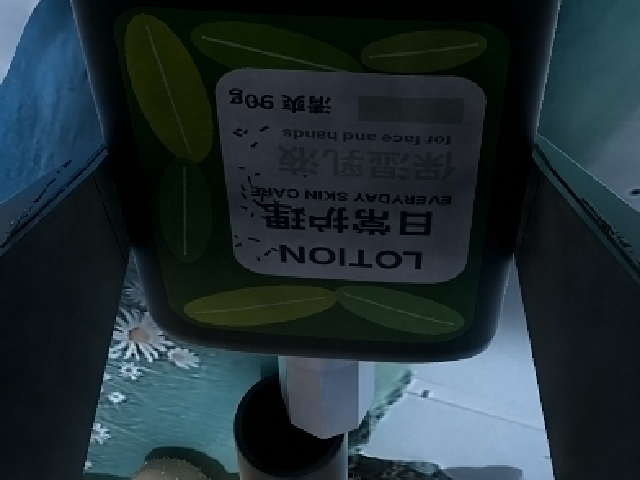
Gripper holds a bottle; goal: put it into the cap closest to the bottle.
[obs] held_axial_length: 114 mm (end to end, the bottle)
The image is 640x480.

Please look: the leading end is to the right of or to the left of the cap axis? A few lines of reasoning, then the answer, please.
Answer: Leading end at (327, 394), cap at (290, 422)
Gap along the axis ≈ 9.4 mm
Pushed straight in, it lands at (328, 421)
Its miss has a component of 38.0 px to the right
Scale that way ≈ 5.39 px/mm
Offset = 38.0 / 5.39 = 7.1 mm
Answer: Right

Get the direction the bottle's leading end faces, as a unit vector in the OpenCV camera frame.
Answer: [0.01, 0.77, 0.64]

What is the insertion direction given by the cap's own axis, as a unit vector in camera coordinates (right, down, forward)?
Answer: [0.01, 0.77, 0.64]

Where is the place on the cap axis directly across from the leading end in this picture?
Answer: (288, 395)

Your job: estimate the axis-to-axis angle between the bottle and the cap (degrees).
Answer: 0 deg
